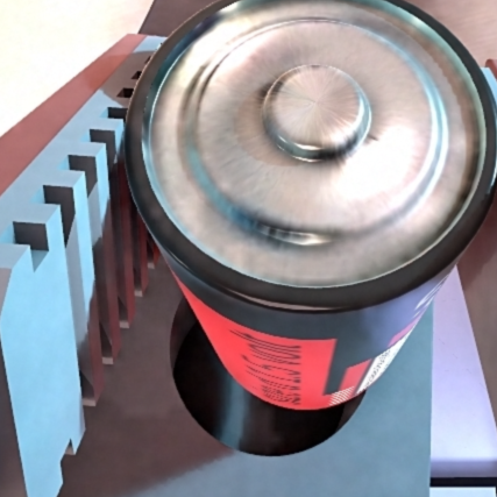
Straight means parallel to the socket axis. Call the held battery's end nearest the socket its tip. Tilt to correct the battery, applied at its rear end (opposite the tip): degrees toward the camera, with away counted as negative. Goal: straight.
-8°
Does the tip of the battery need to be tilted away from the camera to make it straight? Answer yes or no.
no
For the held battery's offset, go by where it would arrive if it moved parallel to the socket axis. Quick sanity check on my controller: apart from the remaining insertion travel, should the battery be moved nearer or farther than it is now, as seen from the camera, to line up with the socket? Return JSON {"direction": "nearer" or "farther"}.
{"direction": "nearer"}
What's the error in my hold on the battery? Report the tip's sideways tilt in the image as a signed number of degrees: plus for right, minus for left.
5°
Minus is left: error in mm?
2.7 mm
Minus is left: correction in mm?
-2.7 mm
